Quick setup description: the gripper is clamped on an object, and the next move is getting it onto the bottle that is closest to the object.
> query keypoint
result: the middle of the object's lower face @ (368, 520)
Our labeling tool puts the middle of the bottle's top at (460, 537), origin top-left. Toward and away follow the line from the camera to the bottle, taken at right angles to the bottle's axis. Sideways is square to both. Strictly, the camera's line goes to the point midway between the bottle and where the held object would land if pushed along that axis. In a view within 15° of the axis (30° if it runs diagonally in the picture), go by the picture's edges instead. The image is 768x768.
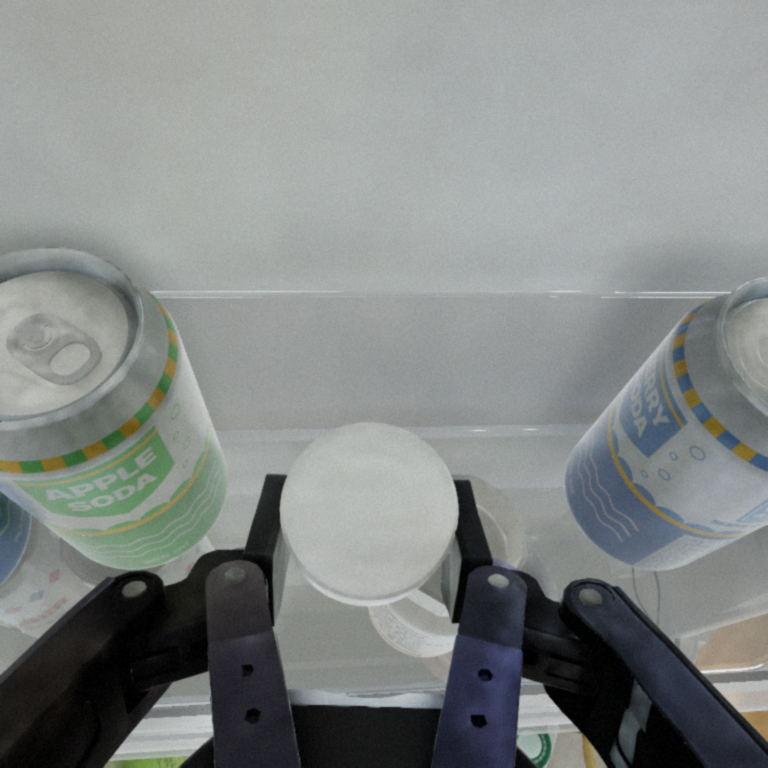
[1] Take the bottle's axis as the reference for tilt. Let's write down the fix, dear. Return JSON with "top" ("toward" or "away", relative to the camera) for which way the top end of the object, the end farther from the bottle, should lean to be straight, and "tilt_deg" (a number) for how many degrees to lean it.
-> {"top": "away", "tilt_deg": 8}
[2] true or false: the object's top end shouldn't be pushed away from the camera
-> false
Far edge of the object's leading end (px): (399, 448)
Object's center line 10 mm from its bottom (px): (369, 512)
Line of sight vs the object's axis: 10°
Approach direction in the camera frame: [-0.08, 0.50, 0.86]
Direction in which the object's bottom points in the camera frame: [-0.05, 0.39, 0.92]
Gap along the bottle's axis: 5.2 mm
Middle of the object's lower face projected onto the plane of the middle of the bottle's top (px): (366, 525)
